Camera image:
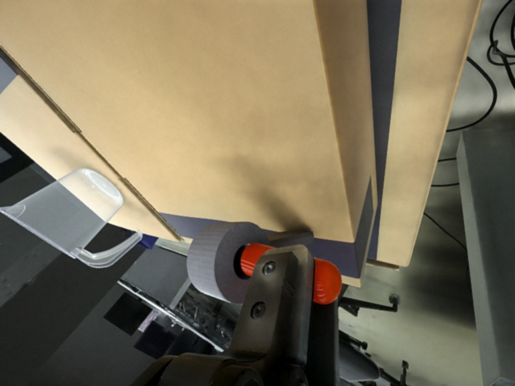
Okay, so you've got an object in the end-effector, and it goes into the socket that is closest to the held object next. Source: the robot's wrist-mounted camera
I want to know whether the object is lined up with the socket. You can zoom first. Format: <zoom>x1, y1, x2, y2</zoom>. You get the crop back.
<zoom>220, 180, 370, 330</zoom>
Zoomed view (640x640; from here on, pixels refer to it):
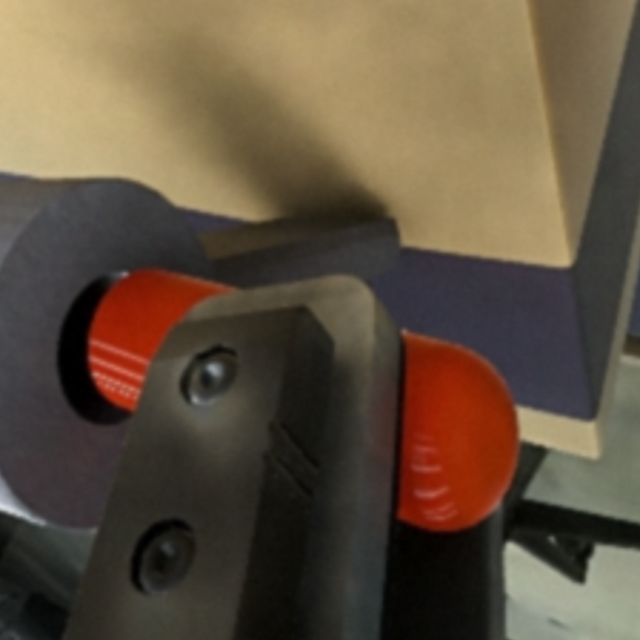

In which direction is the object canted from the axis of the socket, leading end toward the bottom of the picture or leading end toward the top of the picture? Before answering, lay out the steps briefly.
Leading end at [139, 336]
30 mm back along its center line: [332, 399]
If it were straight, that would be at [346, 363]
The difference has a component of 37.1 px toward the bottom of the picture
At about 10.43 px/mm, that's 37.1 / 10.43 = 3.6 mm
Its rear end leans asin(3.6 / 30) = 7° that way, so its leading end points toward the top of the picture
Answer: Up

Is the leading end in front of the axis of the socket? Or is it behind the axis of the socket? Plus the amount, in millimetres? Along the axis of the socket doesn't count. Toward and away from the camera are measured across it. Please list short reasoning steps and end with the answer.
Leading end at [139, 336], socket at [113, 347]
Gap along the axis ≈ 2.7 mm
Pushed straight in, it lands at [125, 334]
Its miss has a component of 9.3 px away from the viewer
Scale that way ≈ 5.75 px/mm
Offset = 9.3 / 5.75 = 1.6 mm
Answer: Behind, 1.6 mm
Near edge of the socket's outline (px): [58, 340]
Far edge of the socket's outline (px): [163, 354]
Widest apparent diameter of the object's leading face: 140 px
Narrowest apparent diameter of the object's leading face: 99 px
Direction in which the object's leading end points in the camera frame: [-0.66, 0.01, 0.75]
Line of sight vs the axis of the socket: 44°
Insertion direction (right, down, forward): [-0.72, 0.11, 0.69]
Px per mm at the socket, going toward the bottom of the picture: 8.5
